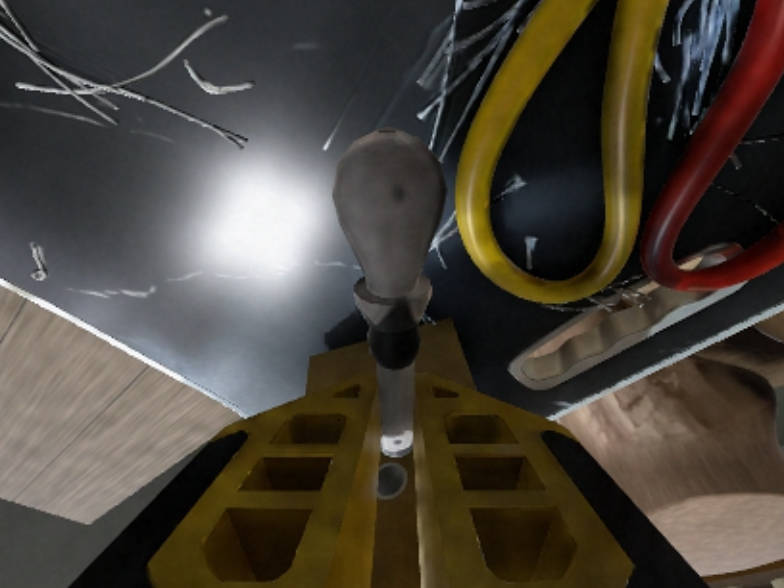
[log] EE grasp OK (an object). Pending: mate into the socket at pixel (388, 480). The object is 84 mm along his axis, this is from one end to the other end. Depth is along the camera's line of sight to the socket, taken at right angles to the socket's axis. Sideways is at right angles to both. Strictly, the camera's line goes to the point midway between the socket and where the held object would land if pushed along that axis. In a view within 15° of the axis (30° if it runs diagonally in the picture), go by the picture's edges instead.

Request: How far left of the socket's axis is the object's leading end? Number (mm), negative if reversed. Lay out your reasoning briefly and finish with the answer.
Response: Leading end at (397, 450), socket at (388, 480)
Gap along the axis ≈ 18.3 mm
Pushed straight in, it lands at (413, 482)
Its miss has a component of 21.2 px right
Scale that way ≈ 3.41 px/mm
Offset = 21.2 / 3.41 = 6.2 mm
Answer: -6.2
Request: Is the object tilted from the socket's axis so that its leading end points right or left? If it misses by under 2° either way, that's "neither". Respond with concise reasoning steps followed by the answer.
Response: Leading end at (397, 450)
50 mm back along its center line: (395, 313)
If it were straight, that would be at (331, 318)
The difference has a component of 56.0 px right
At about 5.13 px/mm, that's 56.0 / 5.13 = 10.9 mm
Its back end leans asin(10.9 / 50) = 13° that way, so its leading end points left
Answer: Left
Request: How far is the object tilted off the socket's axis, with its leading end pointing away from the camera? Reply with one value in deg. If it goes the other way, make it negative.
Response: 7
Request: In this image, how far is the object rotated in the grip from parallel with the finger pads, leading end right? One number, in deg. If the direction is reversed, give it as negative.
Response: 0
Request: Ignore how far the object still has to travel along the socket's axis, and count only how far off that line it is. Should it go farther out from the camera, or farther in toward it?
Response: Farther out from the camera, 5.0 mm.
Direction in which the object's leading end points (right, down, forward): [0.00, 0.80, 0.60]
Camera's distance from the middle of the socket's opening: 13.1 cm
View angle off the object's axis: 29°
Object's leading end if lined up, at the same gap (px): (370, 449)
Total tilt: 15°
